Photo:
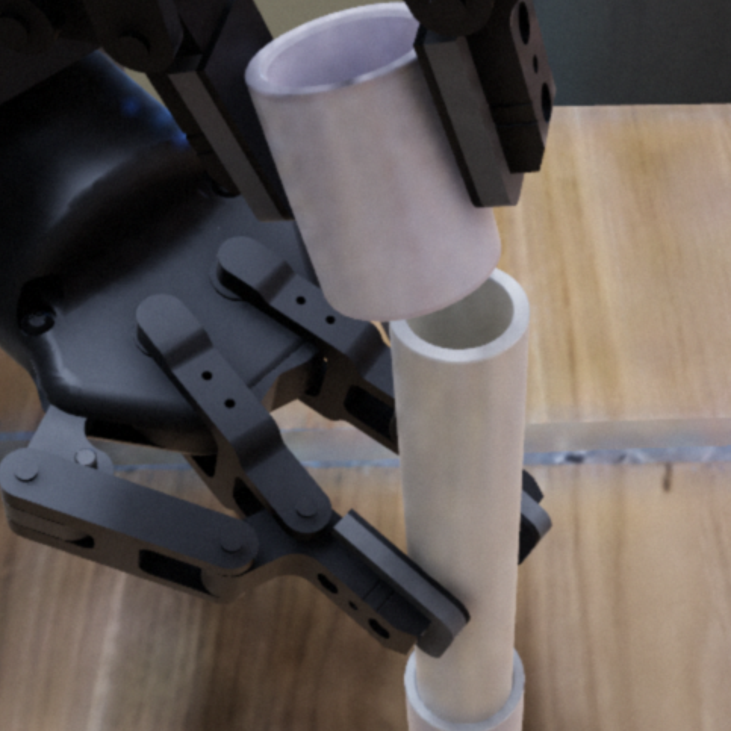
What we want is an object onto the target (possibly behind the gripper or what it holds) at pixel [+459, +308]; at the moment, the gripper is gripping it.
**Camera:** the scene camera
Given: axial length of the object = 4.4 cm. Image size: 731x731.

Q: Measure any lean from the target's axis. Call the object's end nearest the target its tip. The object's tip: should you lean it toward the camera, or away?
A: away
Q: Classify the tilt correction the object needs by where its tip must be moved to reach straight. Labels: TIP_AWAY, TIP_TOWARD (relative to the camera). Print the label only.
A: TIP_AWAY
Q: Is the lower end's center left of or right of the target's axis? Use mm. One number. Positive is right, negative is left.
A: -8.6
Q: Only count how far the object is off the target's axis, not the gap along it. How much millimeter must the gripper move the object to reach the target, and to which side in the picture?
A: 8.6 mm to the right
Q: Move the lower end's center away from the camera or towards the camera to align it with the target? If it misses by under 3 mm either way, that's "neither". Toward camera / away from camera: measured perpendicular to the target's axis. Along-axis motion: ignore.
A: neither
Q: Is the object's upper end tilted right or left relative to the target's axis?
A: Left
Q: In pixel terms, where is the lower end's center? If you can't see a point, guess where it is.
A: x=412, y=267
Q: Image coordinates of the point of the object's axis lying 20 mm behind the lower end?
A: x=383, y=172
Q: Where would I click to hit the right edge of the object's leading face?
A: x=501, y=247
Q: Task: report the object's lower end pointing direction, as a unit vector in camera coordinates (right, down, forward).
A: [0.23, 0.78, 0.58]
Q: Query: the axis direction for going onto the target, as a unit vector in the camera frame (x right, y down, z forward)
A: [0.00, 0.68, 0.73]
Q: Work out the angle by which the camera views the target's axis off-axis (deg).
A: 45
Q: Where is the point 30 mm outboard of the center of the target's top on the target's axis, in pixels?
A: x=458, y=183
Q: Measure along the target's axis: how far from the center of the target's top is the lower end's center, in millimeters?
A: 9.1 mm
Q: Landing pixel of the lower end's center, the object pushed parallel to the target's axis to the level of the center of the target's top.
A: x=413, y=302
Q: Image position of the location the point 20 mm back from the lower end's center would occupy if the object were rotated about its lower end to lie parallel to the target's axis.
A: x=408, y=181
